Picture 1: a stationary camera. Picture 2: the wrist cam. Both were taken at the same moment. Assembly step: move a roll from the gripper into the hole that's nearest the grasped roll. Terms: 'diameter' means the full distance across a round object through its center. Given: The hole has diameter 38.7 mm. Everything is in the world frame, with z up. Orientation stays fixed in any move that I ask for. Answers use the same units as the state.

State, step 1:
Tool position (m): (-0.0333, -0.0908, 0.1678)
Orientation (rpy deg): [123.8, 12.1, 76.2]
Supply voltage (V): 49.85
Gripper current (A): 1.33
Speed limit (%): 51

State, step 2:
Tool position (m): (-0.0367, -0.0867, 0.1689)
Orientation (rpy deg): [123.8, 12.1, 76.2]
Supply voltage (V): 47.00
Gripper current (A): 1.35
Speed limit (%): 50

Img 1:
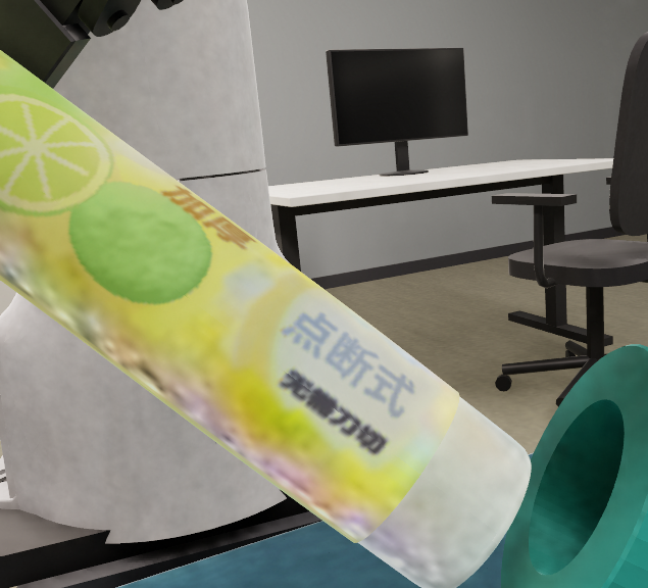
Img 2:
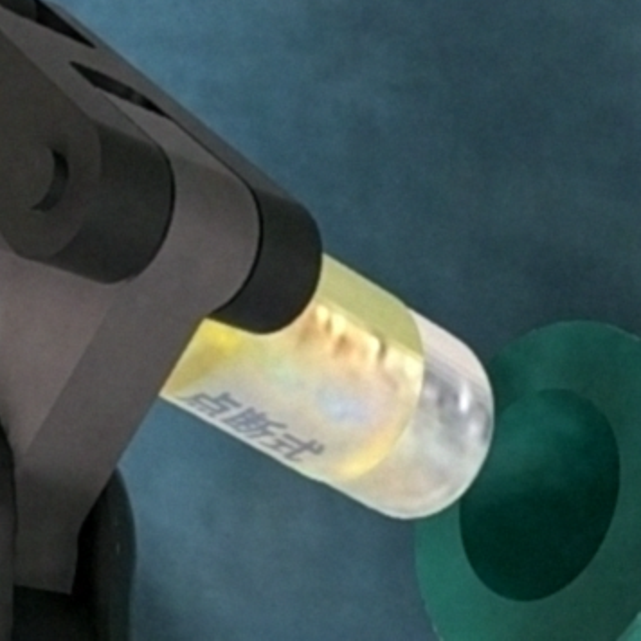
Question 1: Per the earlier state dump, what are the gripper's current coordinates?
(-0.0367, -0.0867, 0.1689)
